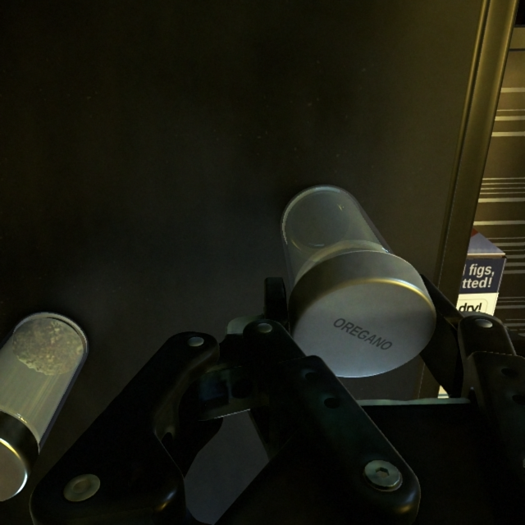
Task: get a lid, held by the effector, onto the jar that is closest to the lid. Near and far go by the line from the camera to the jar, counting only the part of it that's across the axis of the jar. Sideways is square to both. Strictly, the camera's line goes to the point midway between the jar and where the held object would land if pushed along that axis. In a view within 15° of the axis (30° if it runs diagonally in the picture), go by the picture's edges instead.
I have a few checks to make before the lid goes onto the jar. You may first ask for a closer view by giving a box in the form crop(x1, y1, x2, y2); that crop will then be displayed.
crop(220, 120, 480, 380)
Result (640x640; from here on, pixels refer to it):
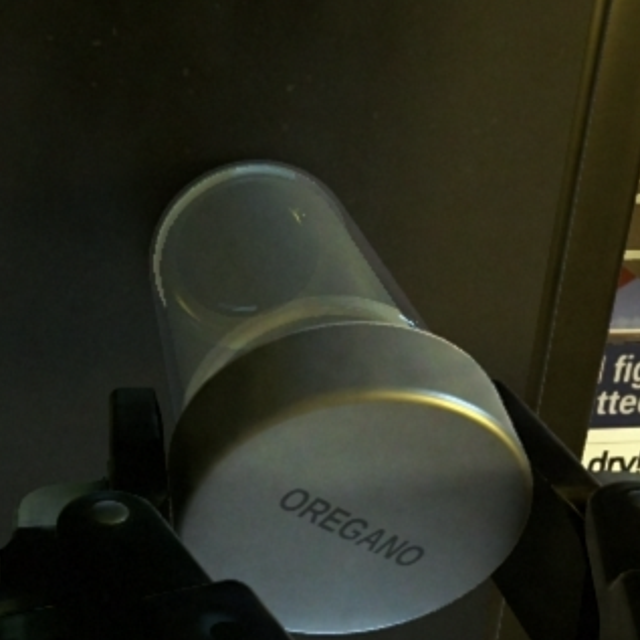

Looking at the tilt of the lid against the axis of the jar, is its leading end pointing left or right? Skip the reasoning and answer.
right

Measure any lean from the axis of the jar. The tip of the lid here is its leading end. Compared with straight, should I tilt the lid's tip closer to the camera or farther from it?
Farther from the camera.

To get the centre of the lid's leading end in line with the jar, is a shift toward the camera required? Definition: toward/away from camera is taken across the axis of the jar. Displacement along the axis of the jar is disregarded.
no

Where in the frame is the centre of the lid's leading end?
(333, 451)

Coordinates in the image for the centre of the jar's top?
(322, 431)

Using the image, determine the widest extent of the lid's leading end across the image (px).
339 px

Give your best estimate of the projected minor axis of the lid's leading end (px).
235 px

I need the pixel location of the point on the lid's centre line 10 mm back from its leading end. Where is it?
(347, 505)

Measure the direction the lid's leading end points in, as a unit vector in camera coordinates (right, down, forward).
[-0.02, -0.63, 0.78]

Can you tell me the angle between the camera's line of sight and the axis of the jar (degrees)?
32.9 degrees

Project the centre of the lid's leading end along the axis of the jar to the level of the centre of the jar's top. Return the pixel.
(303, 380)

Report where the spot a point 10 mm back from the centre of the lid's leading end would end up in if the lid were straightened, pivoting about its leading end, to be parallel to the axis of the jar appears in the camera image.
(350, 492)

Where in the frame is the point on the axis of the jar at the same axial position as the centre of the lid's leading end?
(353, 505)
